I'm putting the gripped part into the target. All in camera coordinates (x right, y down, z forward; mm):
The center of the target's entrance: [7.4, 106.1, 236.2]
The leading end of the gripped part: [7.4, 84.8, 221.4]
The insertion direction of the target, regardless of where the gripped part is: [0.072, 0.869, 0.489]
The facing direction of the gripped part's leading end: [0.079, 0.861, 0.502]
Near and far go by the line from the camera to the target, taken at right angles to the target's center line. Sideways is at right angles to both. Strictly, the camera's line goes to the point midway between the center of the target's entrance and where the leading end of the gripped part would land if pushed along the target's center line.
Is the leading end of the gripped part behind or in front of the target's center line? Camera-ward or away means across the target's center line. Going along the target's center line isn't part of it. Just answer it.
in front
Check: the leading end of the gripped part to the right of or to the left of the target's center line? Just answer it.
right
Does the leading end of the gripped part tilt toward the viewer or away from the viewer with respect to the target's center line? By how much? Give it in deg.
away, 1°
